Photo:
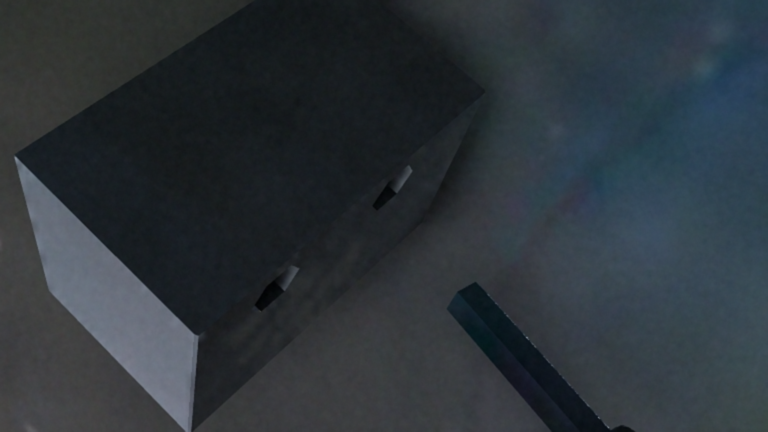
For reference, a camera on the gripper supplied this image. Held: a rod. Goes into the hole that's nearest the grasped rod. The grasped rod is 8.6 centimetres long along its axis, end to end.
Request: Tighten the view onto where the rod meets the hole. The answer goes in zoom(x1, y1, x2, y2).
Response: zoom(280, 32, 680, 432)
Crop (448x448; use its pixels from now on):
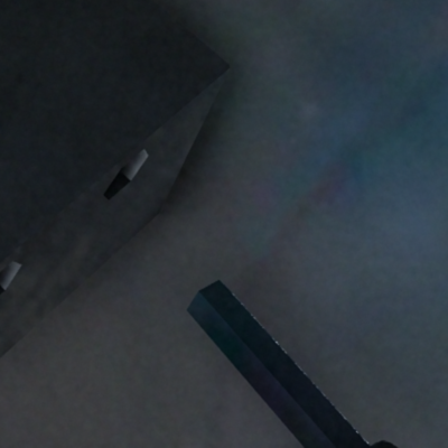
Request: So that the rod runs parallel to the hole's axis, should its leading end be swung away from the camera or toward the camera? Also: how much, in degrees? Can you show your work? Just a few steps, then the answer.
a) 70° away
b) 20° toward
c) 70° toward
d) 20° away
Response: If it were straight, the rod would be seen about 85° from end-on
It's seen about 65° from end-on
Its back end leans 85 - 65 = 20° toward the camera, so its leading end points away from the camera
Final answer: b
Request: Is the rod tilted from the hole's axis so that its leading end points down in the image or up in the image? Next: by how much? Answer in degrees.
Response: 6° up
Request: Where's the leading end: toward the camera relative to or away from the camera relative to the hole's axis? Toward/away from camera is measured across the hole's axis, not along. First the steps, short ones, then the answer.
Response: Leading end at (207, 298), hole at (126, 174)
Gap along the axis ≈ 22.1 mm
Pushed straight in, it lands at (104, 205)
Its miss has a component of 4.0 px away from the camera
Scale that way ≈ 1.36 px/mm
Offset = 4.0 / 1.36 = 2.9 mm
Final answer: away
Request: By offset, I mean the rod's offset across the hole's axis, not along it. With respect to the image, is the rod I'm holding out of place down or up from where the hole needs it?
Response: down
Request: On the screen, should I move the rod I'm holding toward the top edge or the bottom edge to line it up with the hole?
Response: top
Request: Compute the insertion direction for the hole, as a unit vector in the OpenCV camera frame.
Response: [-0.73, -0.66, 0.20]
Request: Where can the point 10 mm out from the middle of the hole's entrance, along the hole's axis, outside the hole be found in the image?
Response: (173, 216)
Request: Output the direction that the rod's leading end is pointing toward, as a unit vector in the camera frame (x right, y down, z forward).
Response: [-0.56, -0.64, 0.53]
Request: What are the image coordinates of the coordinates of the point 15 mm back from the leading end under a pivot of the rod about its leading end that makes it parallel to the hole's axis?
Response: (280, 364)
